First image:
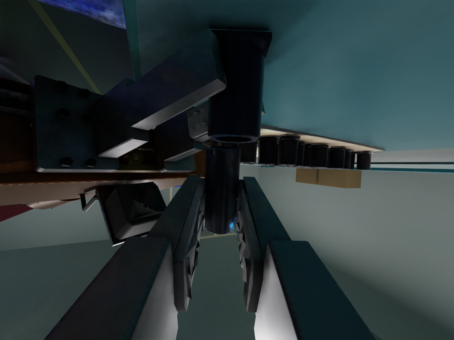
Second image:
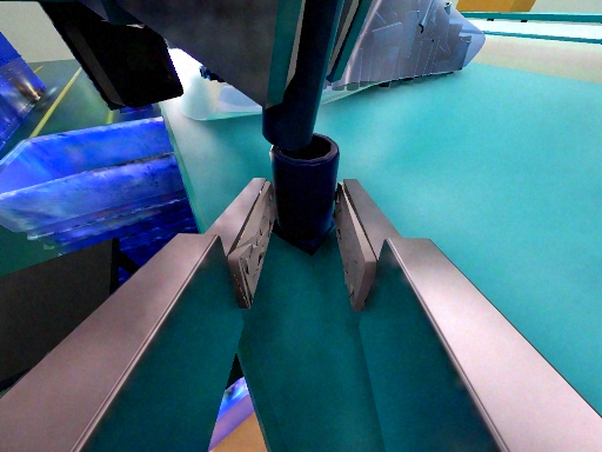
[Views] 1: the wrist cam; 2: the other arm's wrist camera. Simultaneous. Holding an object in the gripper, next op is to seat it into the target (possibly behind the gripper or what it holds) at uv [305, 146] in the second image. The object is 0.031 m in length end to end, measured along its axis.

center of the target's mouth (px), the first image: [233, 139]
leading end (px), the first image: [223, 147]
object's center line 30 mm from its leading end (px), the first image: [220, 223]
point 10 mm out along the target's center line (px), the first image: [232, 166]
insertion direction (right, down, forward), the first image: [0.05, -1.00, -0.02]
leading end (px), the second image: [286, 135]
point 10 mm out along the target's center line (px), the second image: [305, 104]
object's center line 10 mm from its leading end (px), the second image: [292, 92]
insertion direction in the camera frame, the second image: [0.00, 0.66, 0.75]
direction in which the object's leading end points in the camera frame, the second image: [-0.17, 0.56, 0.81]
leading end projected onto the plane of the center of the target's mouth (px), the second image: [287, 148]
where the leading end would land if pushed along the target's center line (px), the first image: [223, 137]
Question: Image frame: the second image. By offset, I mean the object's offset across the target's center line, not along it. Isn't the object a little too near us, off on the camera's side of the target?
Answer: Yes
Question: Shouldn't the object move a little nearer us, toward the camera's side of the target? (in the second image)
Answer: No
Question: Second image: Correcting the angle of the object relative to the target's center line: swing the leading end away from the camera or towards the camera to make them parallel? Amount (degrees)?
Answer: towards, 7 degrees
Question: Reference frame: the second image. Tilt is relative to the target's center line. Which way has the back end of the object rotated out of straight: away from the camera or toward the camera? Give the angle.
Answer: Toward the camera, 7°
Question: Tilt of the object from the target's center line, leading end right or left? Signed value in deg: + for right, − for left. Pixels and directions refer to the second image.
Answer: -10
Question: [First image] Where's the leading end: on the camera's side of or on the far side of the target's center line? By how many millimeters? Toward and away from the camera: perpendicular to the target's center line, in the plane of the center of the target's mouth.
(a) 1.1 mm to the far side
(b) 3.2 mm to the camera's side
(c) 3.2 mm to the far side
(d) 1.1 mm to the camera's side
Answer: b
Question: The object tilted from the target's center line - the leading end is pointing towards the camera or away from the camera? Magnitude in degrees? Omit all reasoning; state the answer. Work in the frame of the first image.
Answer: towards, 12 degrees
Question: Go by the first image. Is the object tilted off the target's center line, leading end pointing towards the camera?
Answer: yes
